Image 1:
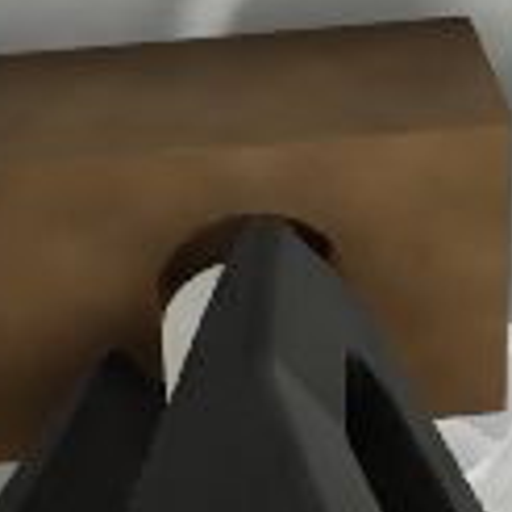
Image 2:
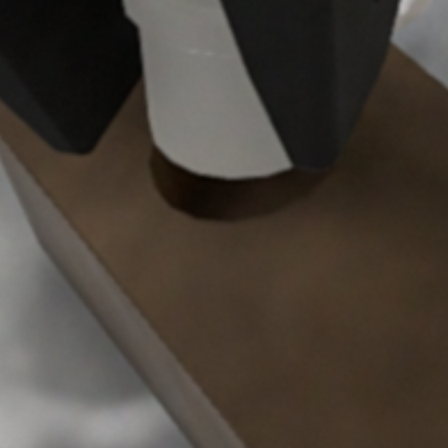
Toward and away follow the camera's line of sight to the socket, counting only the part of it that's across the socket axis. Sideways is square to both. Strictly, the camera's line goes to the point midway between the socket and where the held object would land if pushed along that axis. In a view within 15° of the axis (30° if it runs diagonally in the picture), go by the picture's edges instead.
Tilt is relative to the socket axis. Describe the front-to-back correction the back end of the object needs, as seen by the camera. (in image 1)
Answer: Leaning toward the camera

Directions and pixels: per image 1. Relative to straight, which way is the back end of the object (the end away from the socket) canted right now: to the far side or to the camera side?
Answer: Far side
